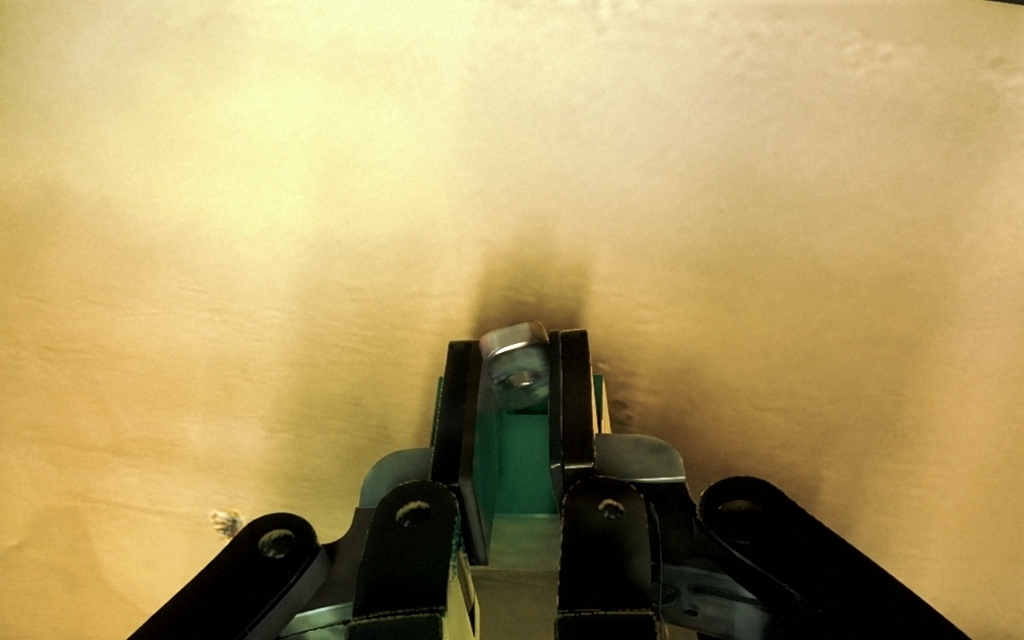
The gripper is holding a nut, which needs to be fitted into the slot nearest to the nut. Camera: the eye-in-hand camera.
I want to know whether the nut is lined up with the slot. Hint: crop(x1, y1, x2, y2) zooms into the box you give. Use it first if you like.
crop(430, 270, 610, 450)
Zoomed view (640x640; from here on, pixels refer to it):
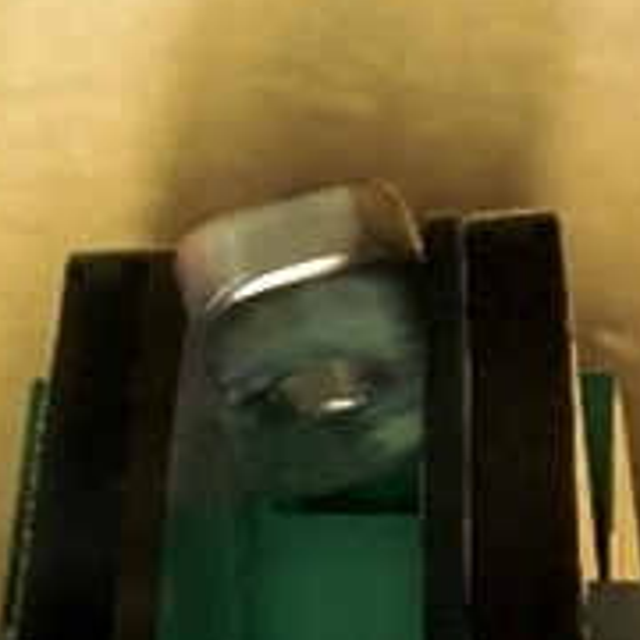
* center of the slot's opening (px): (390, 467)
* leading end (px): (344, 449)
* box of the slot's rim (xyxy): [268, 419, 512, 516]
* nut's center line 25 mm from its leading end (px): (291, 240)
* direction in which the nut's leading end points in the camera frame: [0.12, 0.48, 0.87]
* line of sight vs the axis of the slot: 30 degrees
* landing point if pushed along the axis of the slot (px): (353, 480)
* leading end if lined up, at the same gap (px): (383, 436)

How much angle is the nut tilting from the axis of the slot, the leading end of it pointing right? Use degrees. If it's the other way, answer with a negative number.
0

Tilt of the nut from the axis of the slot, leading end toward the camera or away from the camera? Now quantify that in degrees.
away, 6 degrees

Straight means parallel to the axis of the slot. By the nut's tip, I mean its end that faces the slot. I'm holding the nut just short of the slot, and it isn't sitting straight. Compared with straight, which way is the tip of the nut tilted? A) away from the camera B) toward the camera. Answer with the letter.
A

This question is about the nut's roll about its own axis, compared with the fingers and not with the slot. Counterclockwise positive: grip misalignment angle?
+12°

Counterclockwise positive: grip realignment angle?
-12°

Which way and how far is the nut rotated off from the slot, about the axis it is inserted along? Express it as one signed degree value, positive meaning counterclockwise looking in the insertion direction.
+18°

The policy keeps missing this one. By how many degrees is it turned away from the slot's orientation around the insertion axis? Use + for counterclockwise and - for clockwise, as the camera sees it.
18°
